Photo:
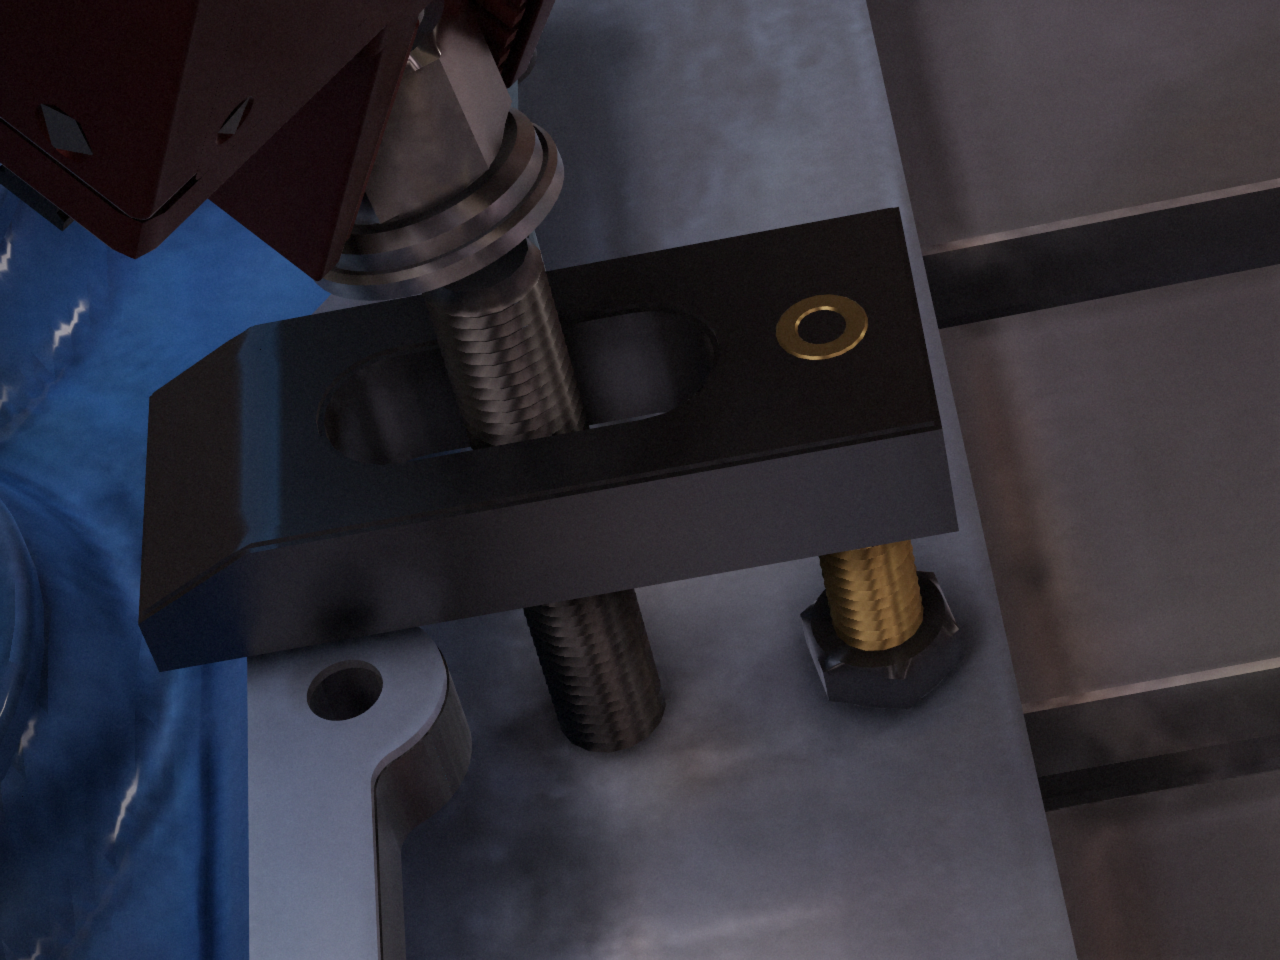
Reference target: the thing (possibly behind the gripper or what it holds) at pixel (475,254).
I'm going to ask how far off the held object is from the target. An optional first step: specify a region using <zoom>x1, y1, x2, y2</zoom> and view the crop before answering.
<zoom>210, 0, 630, 420</zoom>
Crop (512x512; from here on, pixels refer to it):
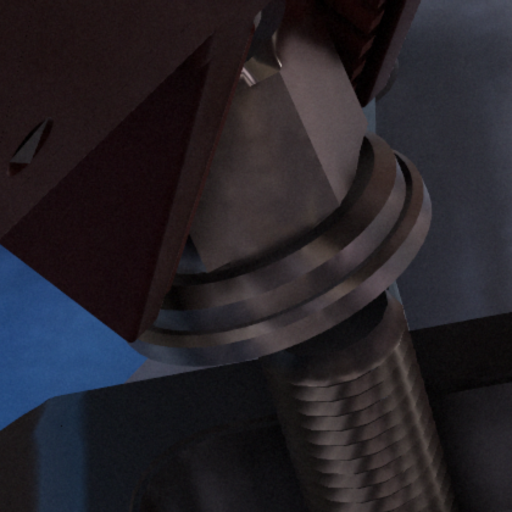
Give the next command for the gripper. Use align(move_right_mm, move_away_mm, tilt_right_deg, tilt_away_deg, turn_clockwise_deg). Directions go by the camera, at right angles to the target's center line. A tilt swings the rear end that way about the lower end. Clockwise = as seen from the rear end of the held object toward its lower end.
align(3.2, 1.1, 7, -10, 0)
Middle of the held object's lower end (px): [273, 260]
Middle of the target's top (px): [324, 310]
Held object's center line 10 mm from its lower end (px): [234, 175]
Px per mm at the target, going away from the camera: 6.8
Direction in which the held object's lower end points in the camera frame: [0.33, 0.75, 0.58]
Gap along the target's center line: 8.8 mm
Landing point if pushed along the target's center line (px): [294, 327]
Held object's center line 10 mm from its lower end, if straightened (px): [249, 180]
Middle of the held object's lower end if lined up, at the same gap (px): [303, 243]
